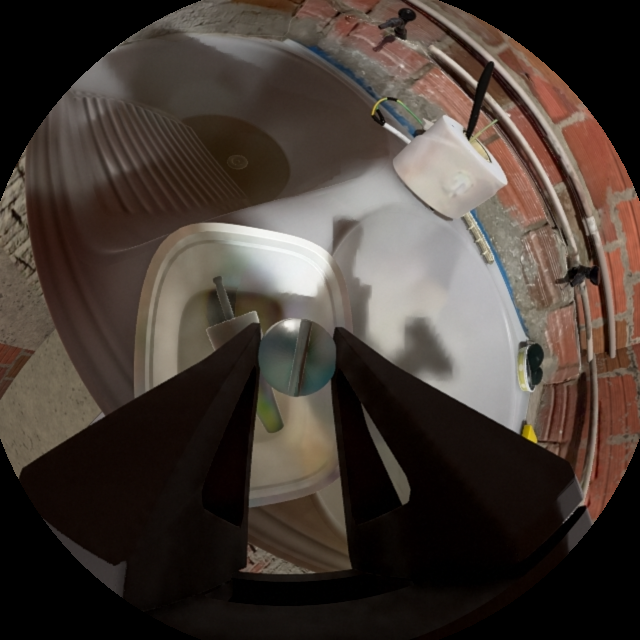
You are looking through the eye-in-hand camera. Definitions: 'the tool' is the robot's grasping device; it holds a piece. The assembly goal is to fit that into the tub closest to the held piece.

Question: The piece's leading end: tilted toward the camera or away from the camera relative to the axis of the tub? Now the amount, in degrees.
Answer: away, 18 degrees
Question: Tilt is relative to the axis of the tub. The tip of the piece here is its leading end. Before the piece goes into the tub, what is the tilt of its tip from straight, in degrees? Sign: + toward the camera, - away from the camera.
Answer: -18°
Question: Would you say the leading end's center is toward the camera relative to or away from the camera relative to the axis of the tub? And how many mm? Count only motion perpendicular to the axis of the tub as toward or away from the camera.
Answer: away, 14.0 mm
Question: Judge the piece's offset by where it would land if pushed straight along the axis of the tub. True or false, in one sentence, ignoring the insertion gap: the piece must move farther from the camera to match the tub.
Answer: False, it must not move farther from the camera.
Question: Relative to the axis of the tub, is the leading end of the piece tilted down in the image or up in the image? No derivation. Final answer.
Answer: up
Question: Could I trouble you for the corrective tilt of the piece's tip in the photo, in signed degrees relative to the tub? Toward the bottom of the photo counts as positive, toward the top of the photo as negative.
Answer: +7°
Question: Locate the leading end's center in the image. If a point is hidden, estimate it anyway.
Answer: x=295, y=355
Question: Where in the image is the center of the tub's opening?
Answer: x=255, y=364
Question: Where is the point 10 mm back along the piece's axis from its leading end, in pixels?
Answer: x=298, y=357
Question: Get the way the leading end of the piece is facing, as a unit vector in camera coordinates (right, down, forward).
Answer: [-0.21, 0.06, 0.97]
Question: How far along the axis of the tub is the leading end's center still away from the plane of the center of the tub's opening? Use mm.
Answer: Hard to tell from nearly end-on: about 0 to 10 mm. A look from the side would settle it.
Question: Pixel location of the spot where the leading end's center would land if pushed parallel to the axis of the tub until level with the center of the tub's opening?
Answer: x=289, y=356
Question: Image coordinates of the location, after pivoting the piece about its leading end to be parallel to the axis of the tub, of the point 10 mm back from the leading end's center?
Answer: x=306, y=353
